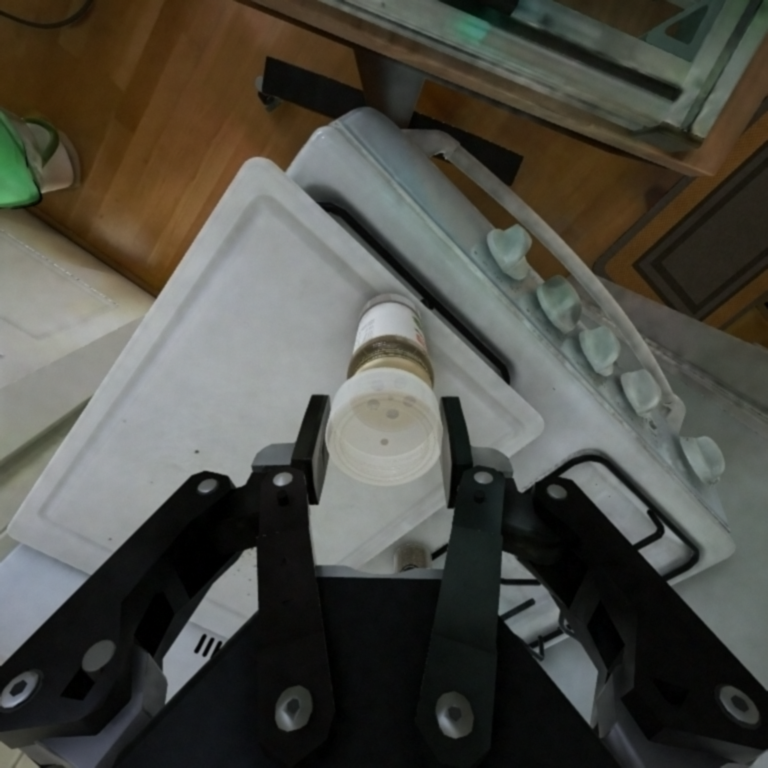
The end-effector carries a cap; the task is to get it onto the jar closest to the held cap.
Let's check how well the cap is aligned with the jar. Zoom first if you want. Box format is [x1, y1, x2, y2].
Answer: [260, 320, 440, 500]
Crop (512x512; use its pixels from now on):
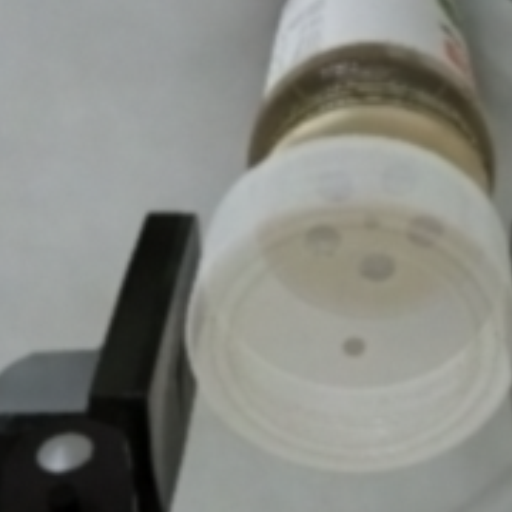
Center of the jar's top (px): [371, 222]
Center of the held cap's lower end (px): [356, 272]
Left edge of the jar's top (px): [250, 220]
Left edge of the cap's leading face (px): [203, 269]
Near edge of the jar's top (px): [373, 111]
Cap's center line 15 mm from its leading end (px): [354, 334]
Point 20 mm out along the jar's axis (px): [371, 289]
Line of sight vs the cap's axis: 33°
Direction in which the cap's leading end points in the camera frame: [0.02, -0.47, 0.88]
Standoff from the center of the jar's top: 23 mm
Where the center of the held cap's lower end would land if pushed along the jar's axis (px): [358, 197]
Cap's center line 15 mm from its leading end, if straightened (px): [354, 333]
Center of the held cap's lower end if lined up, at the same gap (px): [371, 299]

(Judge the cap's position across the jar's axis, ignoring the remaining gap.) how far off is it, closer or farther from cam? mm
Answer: closer, 5 mm

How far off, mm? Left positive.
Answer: 2 mm

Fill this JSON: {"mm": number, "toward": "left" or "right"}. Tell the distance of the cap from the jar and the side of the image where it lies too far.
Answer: {"mm": 2, "toward": "left"}
